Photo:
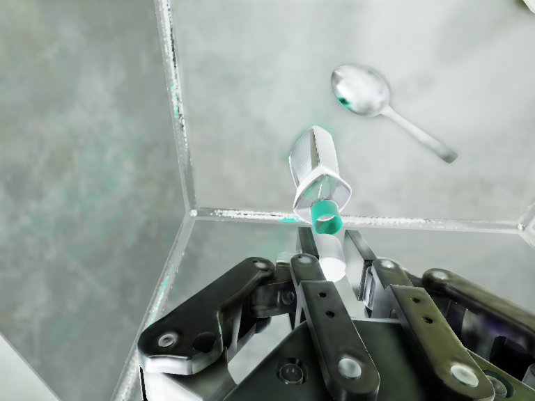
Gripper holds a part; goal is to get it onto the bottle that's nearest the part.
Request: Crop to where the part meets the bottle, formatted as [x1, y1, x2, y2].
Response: [260, 190, 370, 300]
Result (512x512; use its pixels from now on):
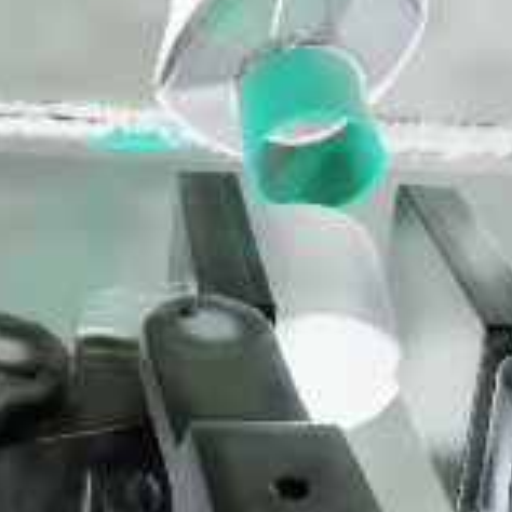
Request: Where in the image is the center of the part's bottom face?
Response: x=285, y=268
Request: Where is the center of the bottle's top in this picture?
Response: x=314, y=164
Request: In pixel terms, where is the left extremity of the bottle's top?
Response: x=245, y=177
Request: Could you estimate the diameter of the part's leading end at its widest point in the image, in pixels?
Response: 184 px
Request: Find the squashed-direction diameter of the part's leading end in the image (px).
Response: 124 px
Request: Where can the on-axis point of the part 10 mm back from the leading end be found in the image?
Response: x=297, y=328
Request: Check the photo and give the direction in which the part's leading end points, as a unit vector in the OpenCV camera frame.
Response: [-0.01, -0.61, 0.79]
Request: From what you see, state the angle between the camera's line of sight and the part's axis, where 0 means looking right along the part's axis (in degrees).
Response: 48 deg
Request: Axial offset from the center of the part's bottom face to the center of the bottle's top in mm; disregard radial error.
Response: 27.2 mm
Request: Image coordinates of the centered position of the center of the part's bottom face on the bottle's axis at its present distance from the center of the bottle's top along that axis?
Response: x=345, y=300
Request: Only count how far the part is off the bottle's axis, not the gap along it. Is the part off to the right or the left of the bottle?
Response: It's off to the left.
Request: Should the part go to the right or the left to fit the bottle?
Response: It should go to the right.
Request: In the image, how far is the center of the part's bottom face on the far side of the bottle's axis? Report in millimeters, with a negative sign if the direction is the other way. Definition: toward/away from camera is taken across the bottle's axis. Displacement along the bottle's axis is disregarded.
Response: -7.8
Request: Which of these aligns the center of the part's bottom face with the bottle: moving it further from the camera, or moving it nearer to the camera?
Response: Further
